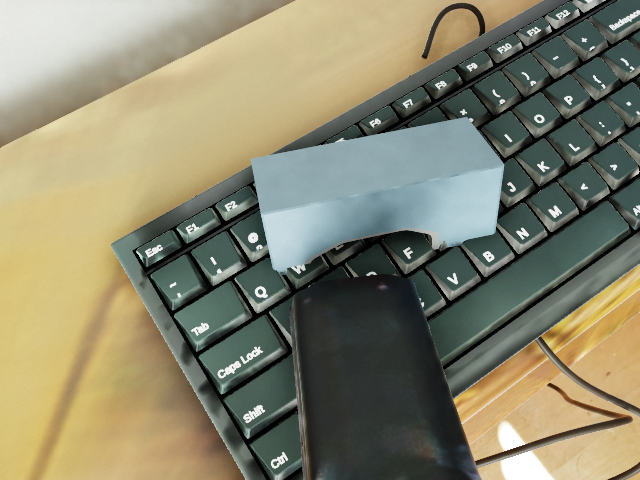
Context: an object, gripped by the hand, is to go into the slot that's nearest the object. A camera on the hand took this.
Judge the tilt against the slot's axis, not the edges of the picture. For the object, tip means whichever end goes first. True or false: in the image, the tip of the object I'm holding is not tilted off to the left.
True

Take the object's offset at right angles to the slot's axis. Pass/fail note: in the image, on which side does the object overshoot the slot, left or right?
Left

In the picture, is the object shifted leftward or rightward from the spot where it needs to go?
It's shifted leftward.

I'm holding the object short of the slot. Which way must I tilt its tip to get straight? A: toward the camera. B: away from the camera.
A

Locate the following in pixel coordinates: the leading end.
[350, 287]

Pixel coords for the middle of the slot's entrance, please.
[368, 253]

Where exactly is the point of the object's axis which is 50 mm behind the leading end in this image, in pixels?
[367, 385]

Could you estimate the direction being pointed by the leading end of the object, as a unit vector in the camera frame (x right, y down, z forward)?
[-0.08, -0.59, 0.80]

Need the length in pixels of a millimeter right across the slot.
2.4

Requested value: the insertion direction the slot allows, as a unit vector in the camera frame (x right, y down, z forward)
[-0.19, -0.64, 0.74]

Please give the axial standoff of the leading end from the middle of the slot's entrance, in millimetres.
16 mm

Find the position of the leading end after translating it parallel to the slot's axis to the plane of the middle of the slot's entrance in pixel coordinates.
[341, 260]
